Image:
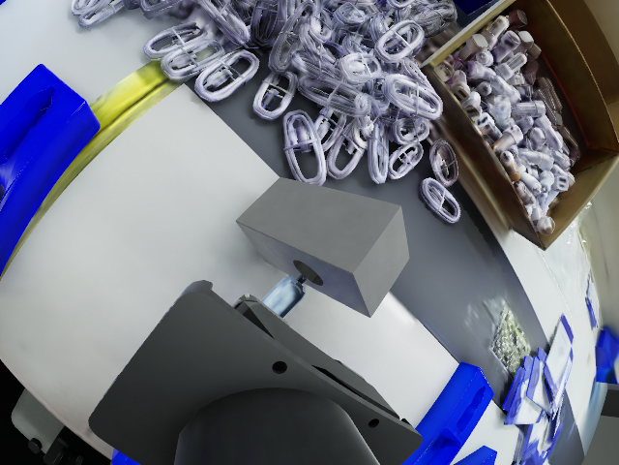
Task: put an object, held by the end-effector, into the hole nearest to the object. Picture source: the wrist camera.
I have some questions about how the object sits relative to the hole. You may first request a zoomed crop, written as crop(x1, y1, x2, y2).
crop(240, 240, 340, 340)
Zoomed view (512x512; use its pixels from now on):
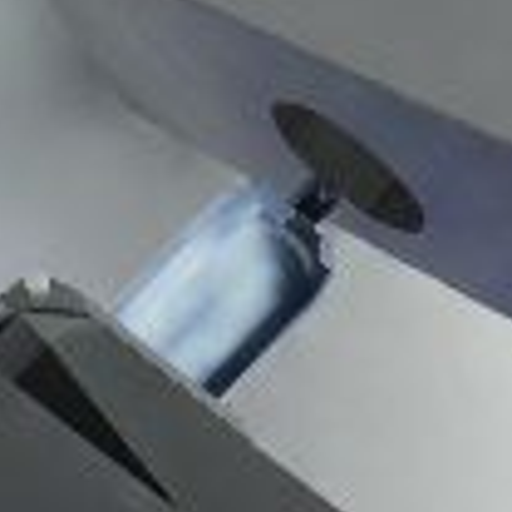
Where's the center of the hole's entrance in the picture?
(347, 168)
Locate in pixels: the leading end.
(333, 180)
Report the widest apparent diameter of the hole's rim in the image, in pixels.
196 px
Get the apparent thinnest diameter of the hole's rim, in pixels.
54 px
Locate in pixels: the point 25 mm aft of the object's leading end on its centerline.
(195, 326)
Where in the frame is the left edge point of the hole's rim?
(272, 105)
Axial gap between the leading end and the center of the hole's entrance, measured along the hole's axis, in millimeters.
1.9 mm
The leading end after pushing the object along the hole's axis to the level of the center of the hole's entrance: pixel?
(342, 169)
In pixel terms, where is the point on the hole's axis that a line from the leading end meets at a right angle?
(338, 179)
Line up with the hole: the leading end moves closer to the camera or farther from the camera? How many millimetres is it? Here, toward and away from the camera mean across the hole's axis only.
closer, 1.8 mm
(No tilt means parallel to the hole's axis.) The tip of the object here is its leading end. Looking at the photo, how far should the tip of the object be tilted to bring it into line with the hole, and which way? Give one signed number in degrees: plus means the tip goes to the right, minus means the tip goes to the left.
-3.8°
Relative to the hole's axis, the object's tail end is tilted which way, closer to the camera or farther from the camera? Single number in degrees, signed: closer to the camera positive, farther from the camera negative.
-13.3
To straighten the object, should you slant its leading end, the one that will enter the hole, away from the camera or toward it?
away
